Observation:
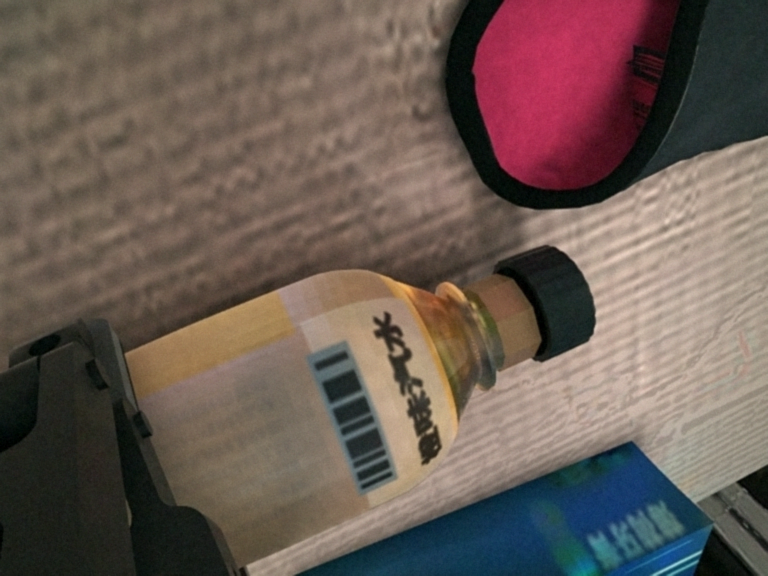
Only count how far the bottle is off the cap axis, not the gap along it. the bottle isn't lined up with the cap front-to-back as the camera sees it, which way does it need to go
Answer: forward, toward the camera
